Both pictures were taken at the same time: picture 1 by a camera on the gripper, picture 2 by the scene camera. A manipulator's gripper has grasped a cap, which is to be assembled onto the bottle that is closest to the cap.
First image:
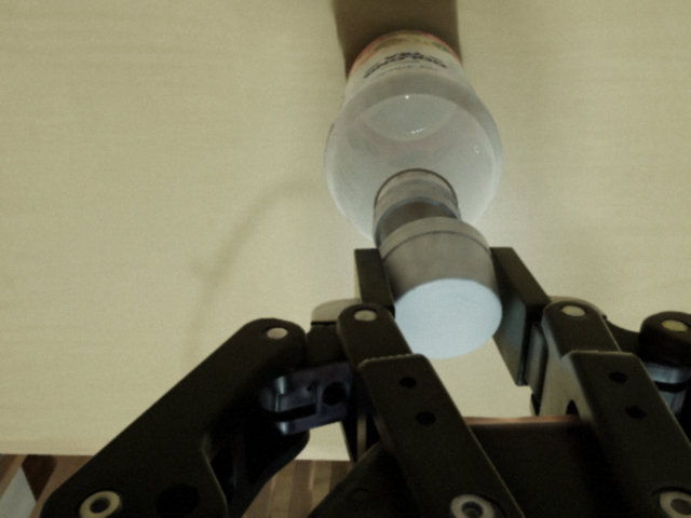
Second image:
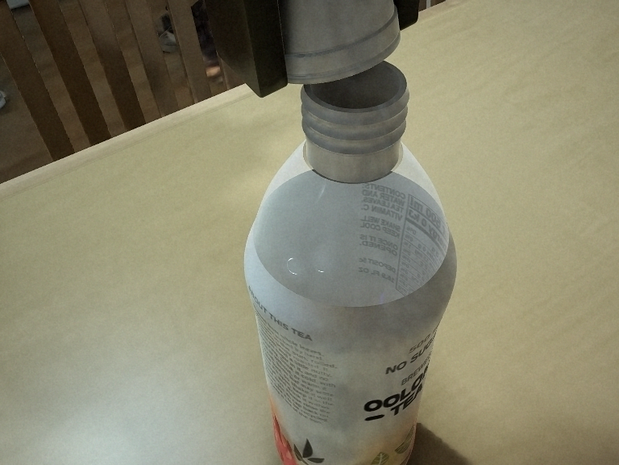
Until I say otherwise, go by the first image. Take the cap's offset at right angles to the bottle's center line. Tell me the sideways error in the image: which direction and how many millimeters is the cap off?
Right, 3.1 mm
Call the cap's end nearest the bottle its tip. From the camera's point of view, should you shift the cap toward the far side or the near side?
The near side
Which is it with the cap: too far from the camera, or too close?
Too far from the camera, 5.1 mm.
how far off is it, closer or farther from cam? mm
farther, 5.1 mm
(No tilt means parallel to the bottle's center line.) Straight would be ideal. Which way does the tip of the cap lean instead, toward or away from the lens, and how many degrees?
Toward the lens, 12.4°
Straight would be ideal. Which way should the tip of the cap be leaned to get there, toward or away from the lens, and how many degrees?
Away from the lens, 12.4°
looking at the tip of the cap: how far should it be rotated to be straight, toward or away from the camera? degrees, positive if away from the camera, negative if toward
+12.4°
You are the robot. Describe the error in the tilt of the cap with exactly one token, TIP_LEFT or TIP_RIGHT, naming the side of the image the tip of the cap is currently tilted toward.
TIP_LEFT
